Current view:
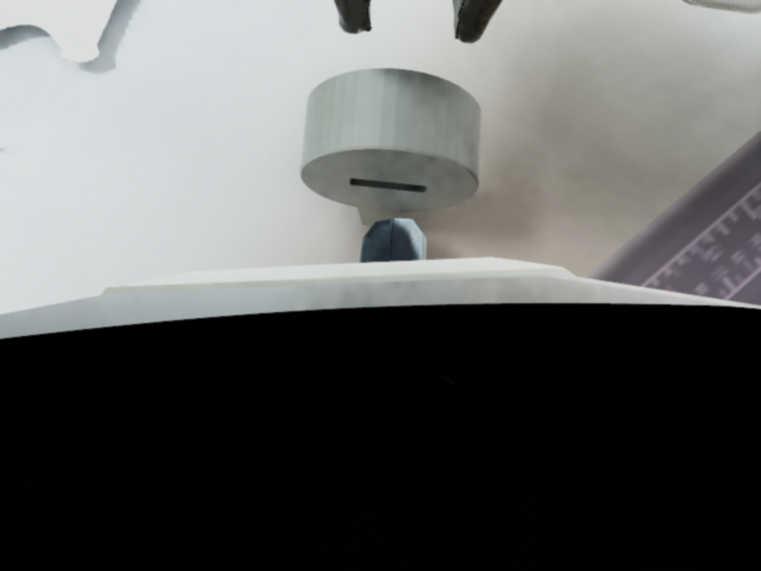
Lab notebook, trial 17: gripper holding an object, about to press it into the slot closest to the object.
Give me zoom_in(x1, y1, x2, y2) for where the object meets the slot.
zoom_in(340, 140, 480, 280)
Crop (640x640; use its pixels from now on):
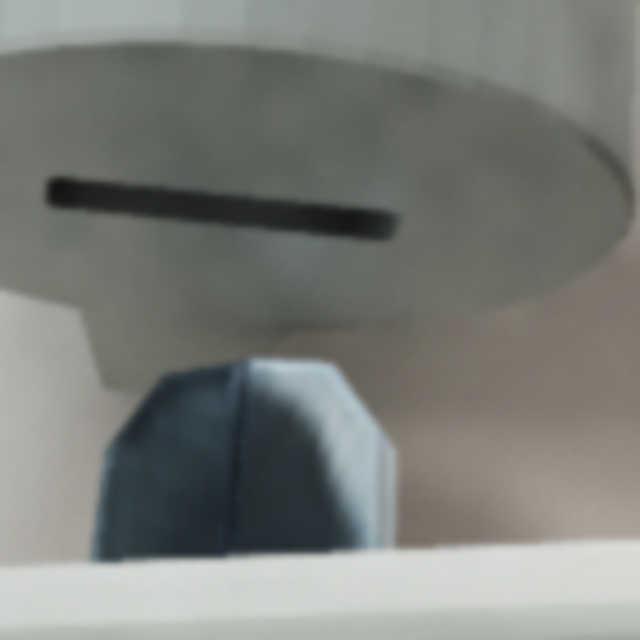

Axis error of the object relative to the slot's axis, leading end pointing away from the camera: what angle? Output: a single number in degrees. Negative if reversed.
8

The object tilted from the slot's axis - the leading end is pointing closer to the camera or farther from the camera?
Farther

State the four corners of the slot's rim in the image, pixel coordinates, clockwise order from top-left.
x=46, y=175, x=406, y=213, x=391, y=242, x=43, y=206

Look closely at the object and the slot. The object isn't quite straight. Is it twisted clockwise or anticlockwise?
anticlockwise

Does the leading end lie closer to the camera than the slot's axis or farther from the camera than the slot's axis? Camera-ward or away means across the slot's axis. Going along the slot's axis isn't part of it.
Farther

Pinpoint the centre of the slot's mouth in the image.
x=222, y=209

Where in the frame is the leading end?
x=253, y=368

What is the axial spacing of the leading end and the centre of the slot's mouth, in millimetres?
3.5

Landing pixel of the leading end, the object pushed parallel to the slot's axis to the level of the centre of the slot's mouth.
x=257, y=321
